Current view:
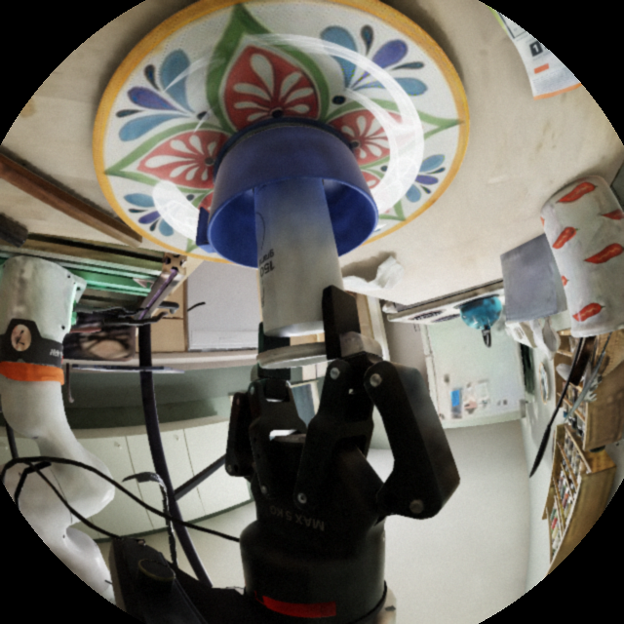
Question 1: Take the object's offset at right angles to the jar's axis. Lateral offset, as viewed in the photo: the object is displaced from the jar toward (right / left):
Left
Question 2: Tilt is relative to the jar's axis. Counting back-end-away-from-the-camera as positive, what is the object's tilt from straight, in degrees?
-5 degrees
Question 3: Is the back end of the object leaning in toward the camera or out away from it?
toward
